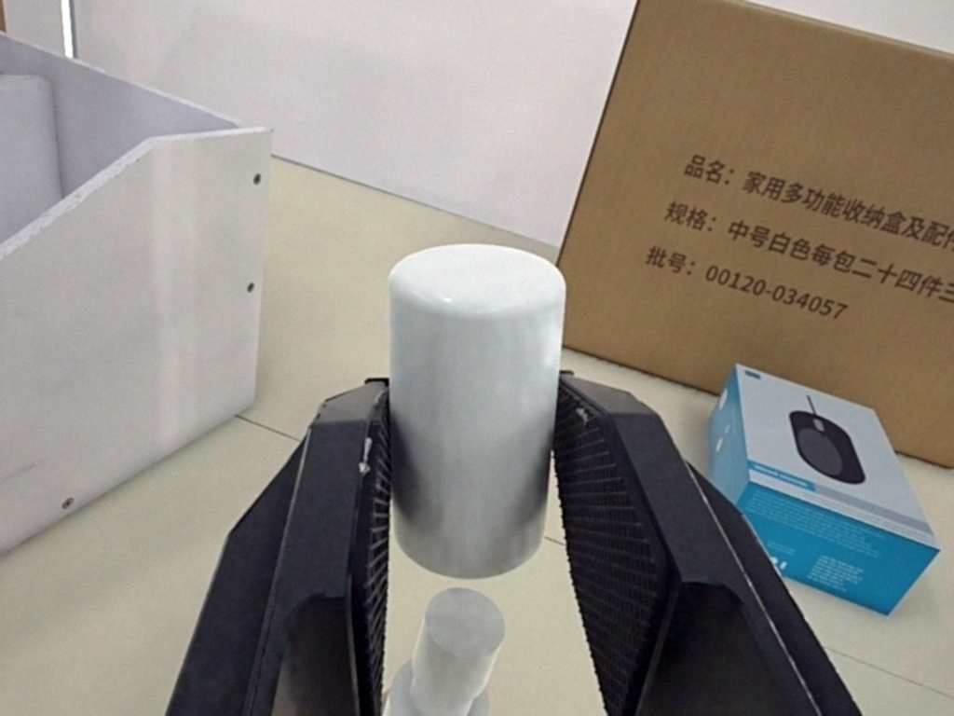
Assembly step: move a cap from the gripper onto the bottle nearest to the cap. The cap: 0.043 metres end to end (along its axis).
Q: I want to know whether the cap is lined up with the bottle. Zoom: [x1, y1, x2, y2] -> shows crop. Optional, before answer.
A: [270, 186, 800, 716]
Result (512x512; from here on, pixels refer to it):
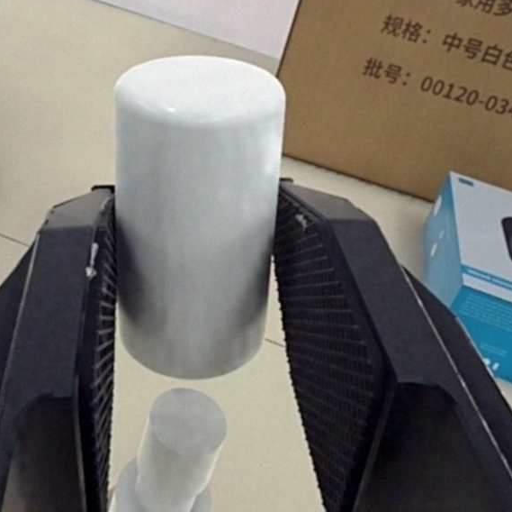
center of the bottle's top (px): [189, 417]
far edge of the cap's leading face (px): [207, 281]
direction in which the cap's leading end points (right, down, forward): [-0.03, 0.89, 0.46]
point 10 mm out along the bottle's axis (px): [201, 379]
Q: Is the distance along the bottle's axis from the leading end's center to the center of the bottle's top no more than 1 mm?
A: no
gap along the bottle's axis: 21.6 mm
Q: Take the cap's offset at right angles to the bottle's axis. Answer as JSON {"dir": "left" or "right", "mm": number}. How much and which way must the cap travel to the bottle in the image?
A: {"dir": "right", "mm": 4.3}
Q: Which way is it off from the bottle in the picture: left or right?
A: Left
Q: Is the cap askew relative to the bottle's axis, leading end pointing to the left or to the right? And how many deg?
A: right, 11°
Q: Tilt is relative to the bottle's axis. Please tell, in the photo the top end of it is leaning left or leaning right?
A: left
